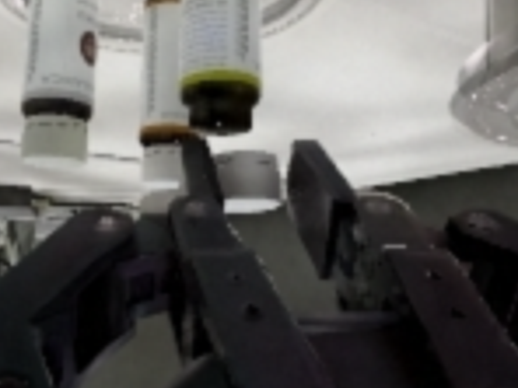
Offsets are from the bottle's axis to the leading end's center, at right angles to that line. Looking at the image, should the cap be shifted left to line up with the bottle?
Yes
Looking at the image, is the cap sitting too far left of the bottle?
No
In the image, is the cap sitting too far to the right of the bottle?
Yes
